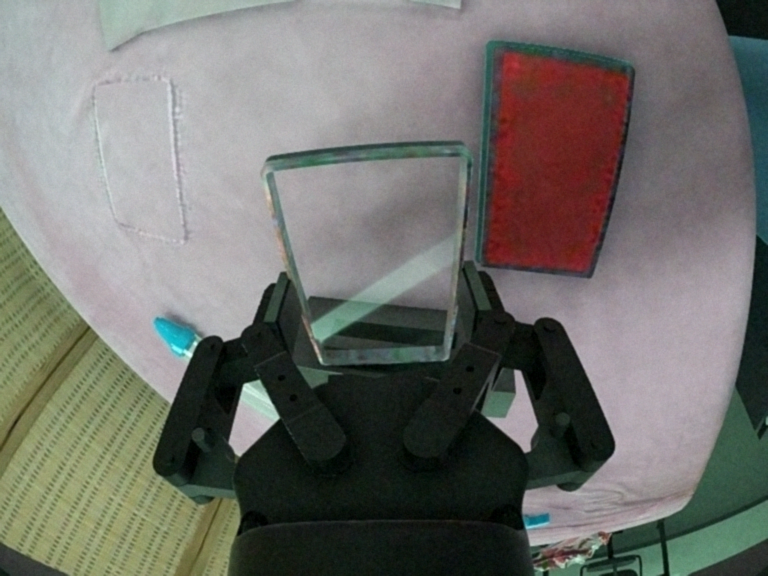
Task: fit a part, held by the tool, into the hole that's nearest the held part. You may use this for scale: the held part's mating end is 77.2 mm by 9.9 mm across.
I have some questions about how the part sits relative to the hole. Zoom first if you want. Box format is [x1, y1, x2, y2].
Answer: [150, 60, 530, 440]
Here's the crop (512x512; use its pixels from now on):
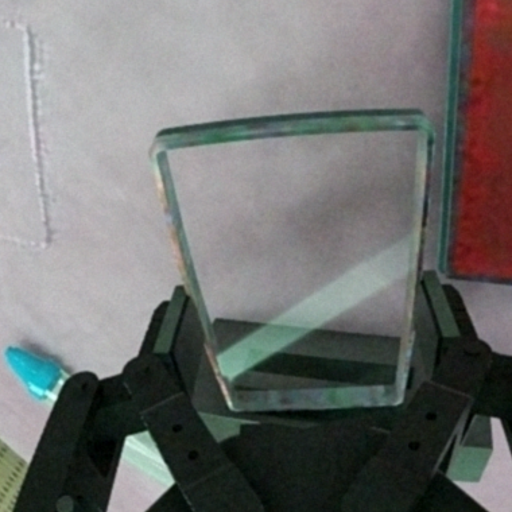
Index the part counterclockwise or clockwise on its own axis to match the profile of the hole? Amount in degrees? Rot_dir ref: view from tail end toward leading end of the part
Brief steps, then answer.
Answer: Across its leading end, its midline runs from (231, 403) to (399, 396)
Matched to the hole, that would run from (234, 388) to (400, 411)
So it's rolled about 12° counterclockwise
=> clockwise, 12°
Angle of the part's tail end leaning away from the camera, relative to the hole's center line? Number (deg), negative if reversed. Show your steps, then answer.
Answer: If it were straight, the part would be seen about 41° from end-on
It's seen about 34° from end-on
Its tail end leans 41 - 34 = 7° toward the camera, so its leading end points away from the camera
=> -7
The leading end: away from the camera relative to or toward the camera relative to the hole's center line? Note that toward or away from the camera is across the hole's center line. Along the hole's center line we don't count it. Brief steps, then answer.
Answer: Leading end at (315, 400), hole at (318, 409)
Gap along the axis ≈ 2.1 mm
Pushed straight in, it lands at (315, 403)
Its miss has a component of 5.7 px away from the camera
Scale that way ≈ 1.71 px/mm
Offset = 5.7 / 1.71 = 3.3 mm
=> away
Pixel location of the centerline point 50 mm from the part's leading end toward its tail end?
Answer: (312, 324)
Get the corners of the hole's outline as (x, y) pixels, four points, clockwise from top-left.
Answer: (235, 385), (412, 407), (411, 433), (225, 409)
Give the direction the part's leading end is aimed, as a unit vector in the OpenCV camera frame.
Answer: [0.02, 0.71, 0.71]
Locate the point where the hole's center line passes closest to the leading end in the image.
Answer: (318, 406)
